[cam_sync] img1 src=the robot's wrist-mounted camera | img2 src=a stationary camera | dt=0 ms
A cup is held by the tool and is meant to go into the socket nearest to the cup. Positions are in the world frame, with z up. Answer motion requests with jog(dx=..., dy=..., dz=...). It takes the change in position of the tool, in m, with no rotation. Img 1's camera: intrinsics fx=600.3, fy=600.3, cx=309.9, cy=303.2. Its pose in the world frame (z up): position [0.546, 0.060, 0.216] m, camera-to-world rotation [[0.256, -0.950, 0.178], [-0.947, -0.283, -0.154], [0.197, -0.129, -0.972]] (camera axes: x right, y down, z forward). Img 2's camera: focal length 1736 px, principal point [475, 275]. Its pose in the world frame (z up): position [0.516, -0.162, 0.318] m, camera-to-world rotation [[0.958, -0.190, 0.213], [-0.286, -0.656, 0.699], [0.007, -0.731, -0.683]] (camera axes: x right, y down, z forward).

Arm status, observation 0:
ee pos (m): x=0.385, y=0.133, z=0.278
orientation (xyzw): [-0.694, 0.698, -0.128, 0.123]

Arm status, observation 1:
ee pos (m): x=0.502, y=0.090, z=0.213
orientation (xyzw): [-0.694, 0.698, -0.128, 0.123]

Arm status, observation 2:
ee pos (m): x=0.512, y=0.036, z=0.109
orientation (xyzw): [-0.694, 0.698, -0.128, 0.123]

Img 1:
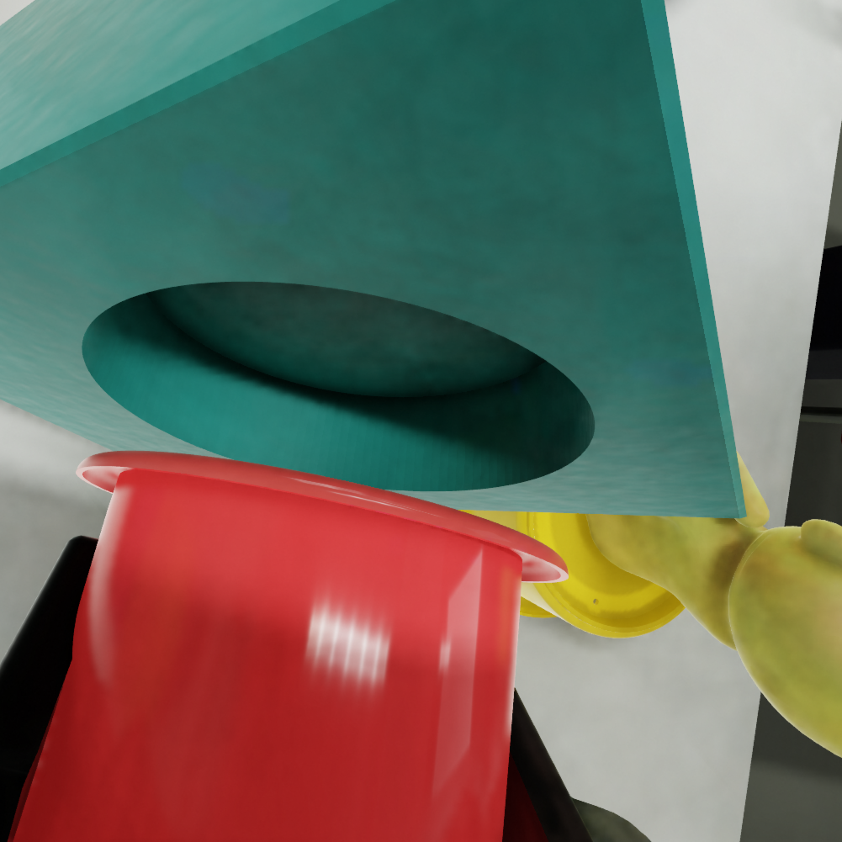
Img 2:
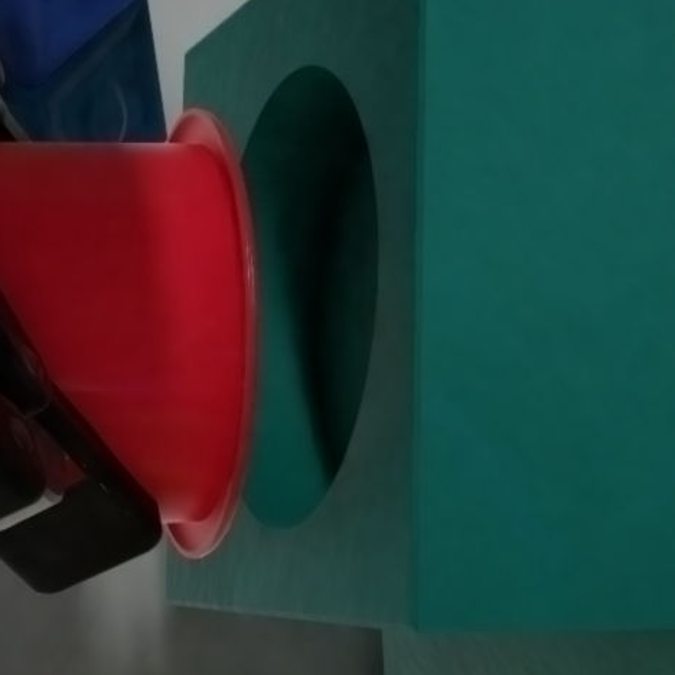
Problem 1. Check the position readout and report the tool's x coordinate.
0.512
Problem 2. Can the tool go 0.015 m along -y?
jog(dx=0.000, dy=-0.015, dz=0.000)
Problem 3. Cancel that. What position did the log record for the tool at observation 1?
x=0.502, y=0.090, z=0.213
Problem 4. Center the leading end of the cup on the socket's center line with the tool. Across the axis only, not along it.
jog(dx=0.002, dy=0.003, dz=0.006)
